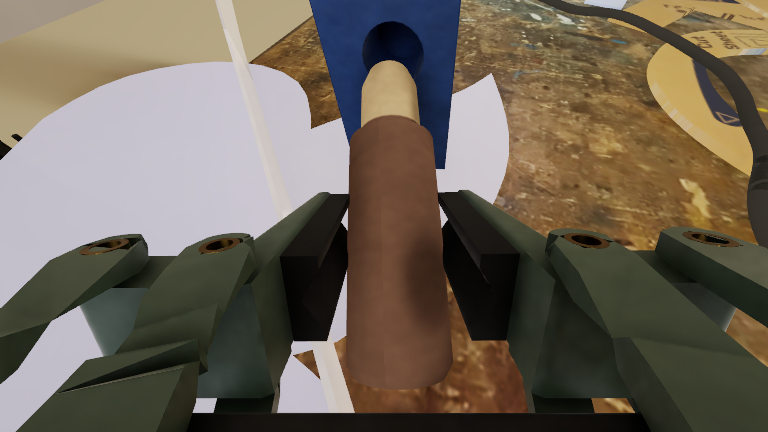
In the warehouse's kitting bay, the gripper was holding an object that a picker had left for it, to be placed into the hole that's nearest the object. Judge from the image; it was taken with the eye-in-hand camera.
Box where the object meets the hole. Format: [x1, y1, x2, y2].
[140, 0, 550, 410]
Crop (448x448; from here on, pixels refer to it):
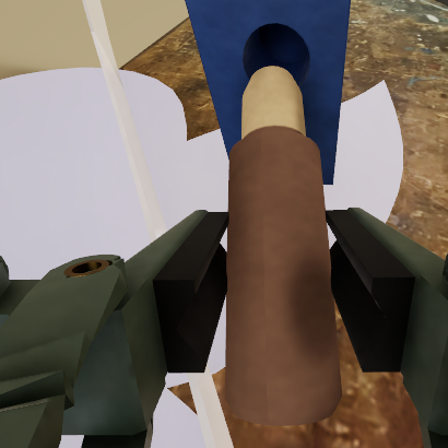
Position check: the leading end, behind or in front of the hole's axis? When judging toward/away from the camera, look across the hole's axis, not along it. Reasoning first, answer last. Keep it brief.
Leading end at (271, 82), hole at (275, 63)
Gap along the axis ≈ 8.5 mm
Pushed straight in, it lands at (275, 71)
Its miss has a component of 8.3 px away from the viewer
Scale that way ≈ 2.41 px/mm
Offset = 8.3 / 2.41 = 3.4 mm
Final answer: behind
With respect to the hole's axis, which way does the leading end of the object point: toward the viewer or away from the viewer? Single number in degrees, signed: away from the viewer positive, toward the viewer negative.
-14
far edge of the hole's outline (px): (264, 93)
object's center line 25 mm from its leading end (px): (273, 135)
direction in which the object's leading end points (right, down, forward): [-0.03, -0.96, 0.27]
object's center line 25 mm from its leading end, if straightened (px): (258, 117)
